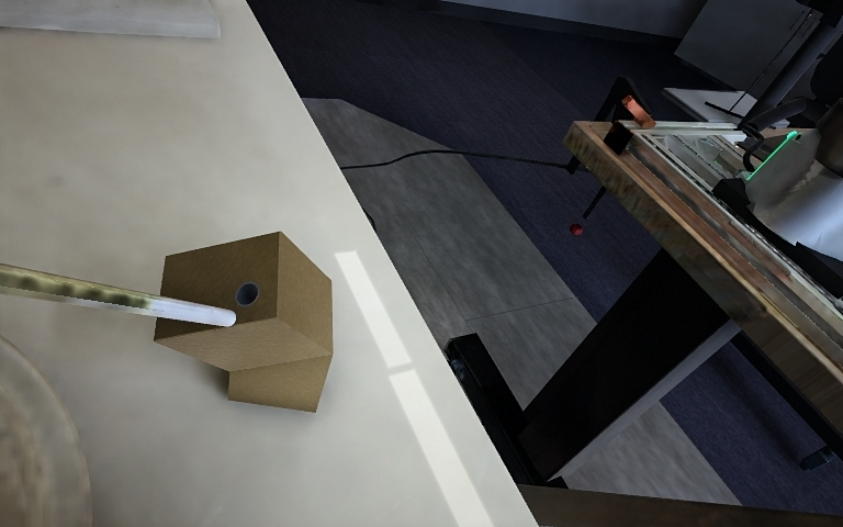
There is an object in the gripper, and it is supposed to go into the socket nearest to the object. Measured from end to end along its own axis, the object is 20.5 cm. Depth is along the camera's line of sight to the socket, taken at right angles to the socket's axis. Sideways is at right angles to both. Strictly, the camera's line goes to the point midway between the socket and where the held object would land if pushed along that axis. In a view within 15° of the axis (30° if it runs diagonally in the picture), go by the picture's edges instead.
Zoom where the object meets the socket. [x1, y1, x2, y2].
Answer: [160, 240, 300, 380]
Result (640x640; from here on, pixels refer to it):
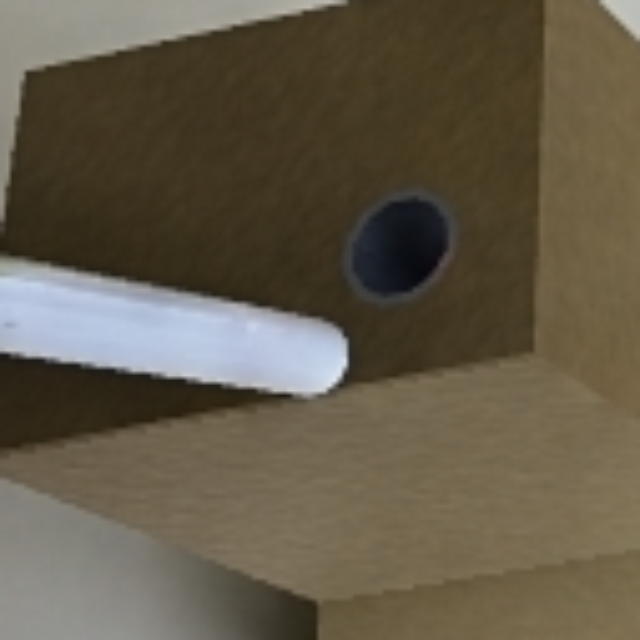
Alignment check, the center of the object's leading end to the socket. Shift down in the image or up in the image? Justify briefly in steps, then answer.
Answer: Leading end at [314, 357], socket at [400, 246]
Gap along the axis ≈ 3.0 mm
Pushed straight in, it lands at [343, 373]
Its miss has a component of 138.3 px down in the image
Scale that way ≈ 17.42 px/mm
Offset = 138.3 / 17.42 = 7.9 mm
Final answer: Up
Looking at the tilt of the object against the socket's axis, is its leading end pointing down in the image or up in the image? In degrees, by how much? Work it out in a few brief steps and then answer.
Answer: Leading end at [314, 357]
10 mm back along its center line: [197, 337]
If it were straight, that would be at [209, 298]
The difference has a component of 38.9 px down in the image
At about 19.46 px/mm, that's 38.9 / 19.46 = 2.0 mm
Its tail end leans asin(2.0 / 10) = 12° that way, so its leading end points up in the image
Final answer: Up, 12 degrees
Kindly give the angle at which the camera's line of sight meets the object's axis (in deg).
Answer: 37 degrees
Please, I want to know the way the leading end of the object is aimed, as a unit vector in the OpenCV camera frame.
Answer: [0.27, 0.21, 0.94]
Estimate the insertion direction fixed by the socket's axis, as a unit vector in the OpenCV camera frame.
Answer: [0.23, 0.41, 0.88]
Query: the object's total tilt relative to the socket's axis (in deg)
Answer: 12 degrees
